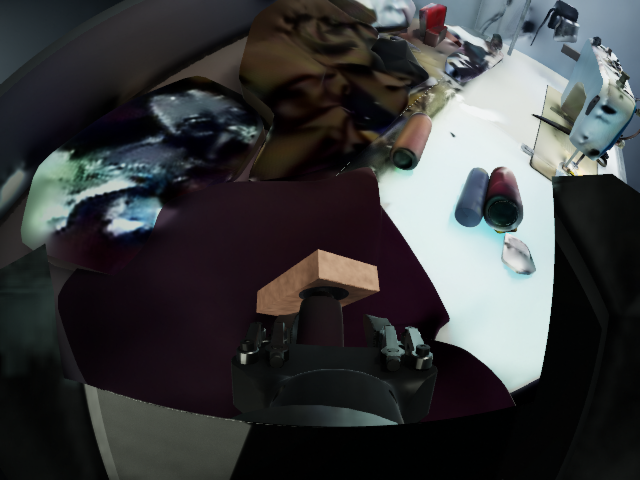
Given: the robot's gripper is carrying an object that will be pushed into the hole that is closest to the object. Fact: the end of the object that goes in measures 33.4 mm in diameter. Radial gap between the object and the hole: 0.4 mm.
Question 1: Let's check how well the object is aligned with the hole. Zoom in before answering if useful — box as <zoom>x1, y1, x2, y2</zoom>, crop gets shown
<zoom>270, 250, 370, 350</zoom>
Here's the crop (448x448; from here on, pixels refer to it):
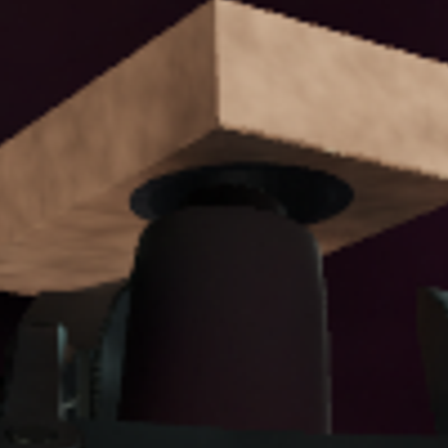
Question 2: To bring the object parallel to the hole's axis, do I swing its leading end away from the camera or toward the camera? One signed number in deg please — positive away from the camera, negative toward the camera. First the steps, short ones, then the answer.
If it were straight, the object would be seen about 71° from end-on
It's seen about 60° from end-on
Its back end leans 71 - 60 = 11° toward the camera, so its leading end points away from the camera
Final answer: -11
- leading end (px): [231, 207]
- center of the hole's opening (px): [241, 201]
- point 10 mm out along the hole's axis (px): [242, 253]
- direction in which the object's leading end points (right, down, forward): [0.05, -0.75, 0.65]
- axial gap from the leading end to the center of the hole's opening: 3.0 mm
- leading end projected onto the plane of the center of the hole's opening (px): [230, 191]
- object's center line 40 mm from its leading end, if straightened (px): [238, 428]
